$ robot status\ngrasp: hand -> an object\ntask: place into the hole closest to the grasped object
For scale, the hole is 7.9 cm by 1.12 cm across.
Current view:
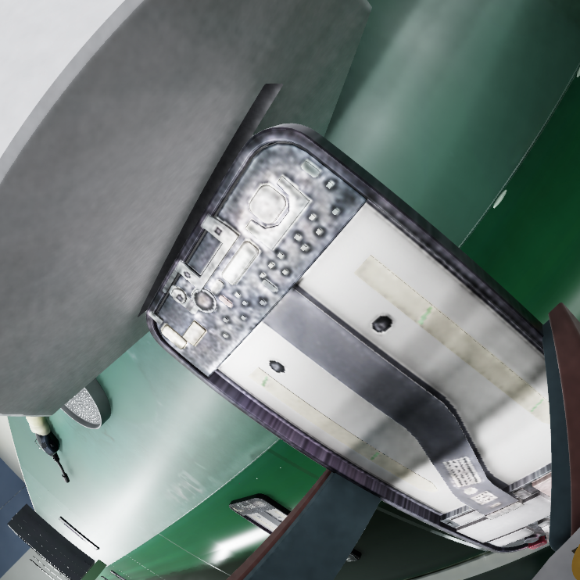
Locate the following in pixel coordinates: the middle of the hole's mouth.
[195, 219]
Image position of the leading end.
[192, 236]
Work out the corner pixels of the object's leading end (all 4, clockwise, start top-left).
[254, 126], [268, 122], [156, 305], [141, 318]
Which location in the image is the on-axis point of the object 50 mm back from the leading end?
[354, 365]
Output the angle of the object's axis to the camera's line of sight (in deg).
78 degrees
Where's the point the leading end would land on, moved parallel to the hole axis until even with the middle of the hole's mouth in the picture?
[183, 228]
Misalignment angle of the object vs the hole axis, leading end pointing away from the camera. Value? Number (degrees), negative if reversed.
-2
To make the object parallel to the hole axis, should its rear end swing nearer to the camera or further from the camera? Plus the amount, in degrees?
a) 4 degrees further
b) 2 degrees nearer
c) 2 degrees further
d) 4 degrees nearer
b
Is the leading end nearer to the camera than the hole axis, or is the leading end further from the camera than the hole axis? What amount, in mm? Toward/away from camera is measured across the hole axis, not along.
Nearer, 3 mm
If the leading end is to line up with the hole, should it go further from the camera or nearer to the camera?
Further
